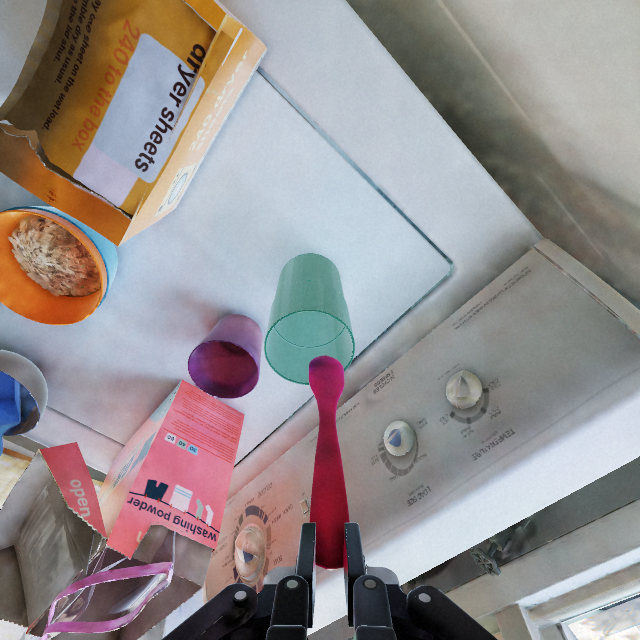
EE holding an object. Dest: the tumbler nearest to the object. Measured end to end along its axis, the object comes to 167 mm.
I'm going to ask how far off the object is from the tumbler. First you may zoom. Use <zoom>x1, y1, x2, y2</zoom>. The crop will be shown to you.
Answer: <zoom>230, 260, 450, 480</zoom>
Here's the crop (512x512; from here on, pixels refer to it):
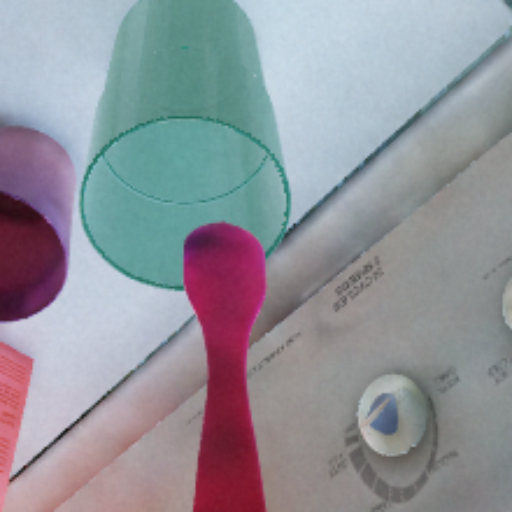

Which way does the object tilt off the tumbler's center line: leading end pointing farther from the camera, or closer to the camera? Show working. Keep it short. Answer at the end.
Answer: If it were straight, the object would be seen about 36° from end-on
It's seen about 34° from end-on
Its rear end leans 36 - 34 = 2° closer to the camera, so its leading end points farther from the camera
=> farther
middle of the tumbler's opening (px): (185, 208)
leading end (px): (223, 224)
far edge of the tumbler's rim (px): (187, 287)
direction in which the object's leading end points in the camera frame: [0.00, -0.48, 0.88]
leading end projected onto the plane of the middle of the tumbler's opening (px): (222, 207)
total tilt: 2°
